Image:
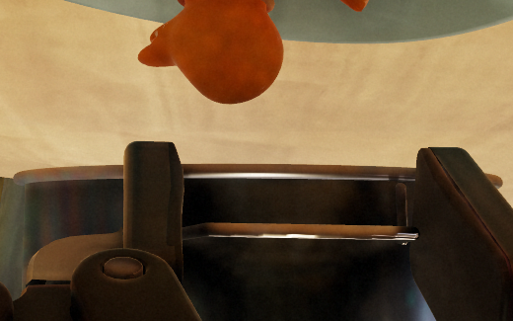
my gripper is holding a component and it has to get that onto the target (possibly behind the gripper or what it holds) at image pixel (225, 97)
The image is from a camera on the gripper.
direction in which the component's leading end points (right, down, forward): [0.01, -0.96, 0.28]

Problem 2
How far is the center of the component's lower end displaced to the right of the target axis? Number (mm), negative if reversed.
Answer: 7

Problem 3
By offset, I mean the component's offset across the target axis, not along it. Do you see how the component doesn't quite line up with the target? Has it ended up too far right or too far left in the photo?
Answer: It's ended up too far right.
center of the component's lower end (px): (251, 176)
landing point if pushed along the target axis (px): (258, 90)

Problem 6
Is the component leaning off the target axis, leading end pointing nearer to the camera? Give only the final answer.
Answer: yes

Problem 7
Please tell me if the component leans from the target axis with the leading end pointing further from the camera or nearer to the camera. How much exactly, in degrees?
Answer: nearer, 6°

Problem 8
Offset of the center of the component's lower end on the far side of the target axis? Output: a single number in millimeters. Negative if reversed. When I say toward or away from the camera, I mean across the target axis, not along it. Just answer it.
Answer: -10

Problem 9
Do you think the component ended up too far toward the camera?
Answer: Yes
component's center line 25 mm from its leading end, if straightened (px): (240, 306)

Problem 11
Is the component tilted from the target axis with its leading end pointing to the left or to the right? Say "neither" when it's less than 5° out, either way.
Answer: left

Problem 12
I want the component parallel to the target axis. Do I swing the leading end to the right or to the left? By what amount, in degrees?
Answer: right, 6°
